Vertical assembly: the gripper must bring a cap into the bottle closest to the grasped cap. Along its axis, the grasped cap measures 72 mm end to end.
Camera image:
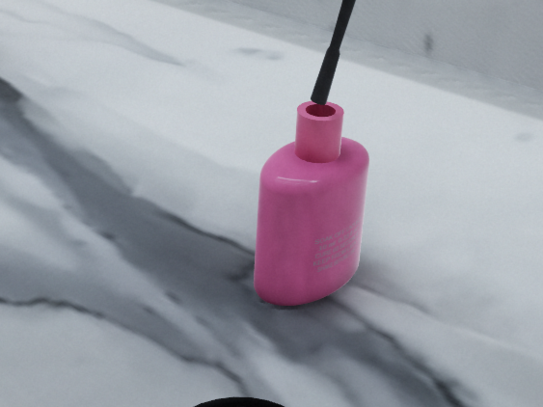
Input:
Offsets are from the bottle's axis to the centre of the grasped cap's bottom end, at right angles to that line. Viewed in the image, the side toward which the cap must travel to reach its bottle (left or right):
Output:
Right
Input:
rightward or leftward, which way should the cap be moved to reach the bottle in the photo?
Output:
rightward
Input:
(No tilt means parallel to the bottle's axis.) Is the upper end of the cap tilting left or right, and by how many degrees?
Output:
Right, 12 degrees
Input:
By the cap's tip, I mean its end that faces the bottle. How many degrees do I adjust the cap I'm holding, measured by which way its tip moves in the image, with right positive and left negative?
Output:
12°
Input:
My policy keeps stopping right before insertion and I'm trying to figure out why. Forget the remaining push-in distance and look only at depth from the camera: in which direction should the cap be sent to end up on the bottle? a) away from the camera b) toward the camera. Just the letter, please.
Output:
a
